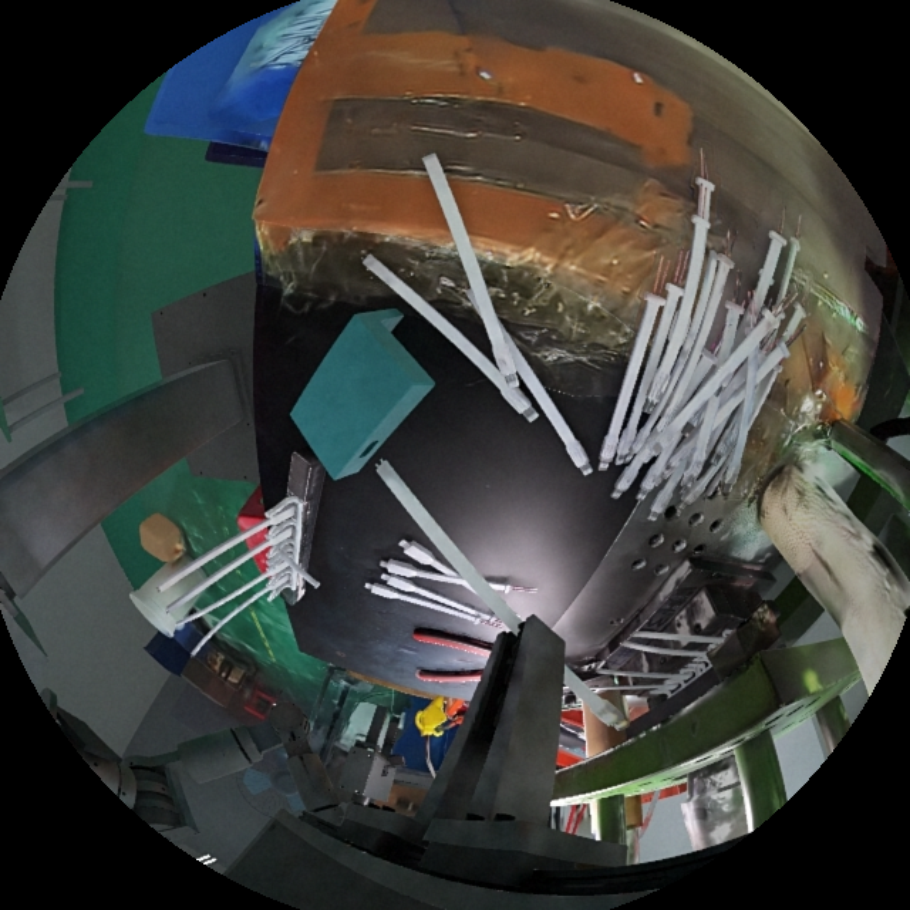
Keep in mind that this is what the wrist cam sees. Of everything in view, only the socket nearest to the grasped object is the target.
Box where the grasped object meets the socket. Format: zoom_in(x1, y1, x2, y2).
zoom_in(320, 400, 470, 550)
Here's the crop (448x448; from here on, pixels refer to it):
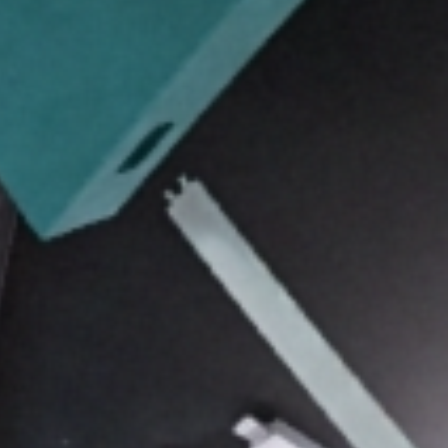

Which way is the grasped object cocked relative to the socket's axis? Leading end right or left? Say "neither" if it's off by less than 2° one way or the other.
neither

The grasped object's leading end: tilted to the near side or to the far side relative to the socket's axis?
far side
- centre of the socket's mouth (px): (145, 147)
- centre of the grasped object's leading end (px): (173, 184)
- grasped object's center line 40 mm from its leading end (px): (362, 411)
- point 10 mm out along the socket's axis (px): (188, 204)
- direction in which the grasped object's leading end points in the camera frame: [-0.66, -0.73, 0.20]
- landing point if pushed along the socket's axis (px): (148, 151)
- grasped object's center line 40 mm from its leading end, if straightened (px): (357, 415)
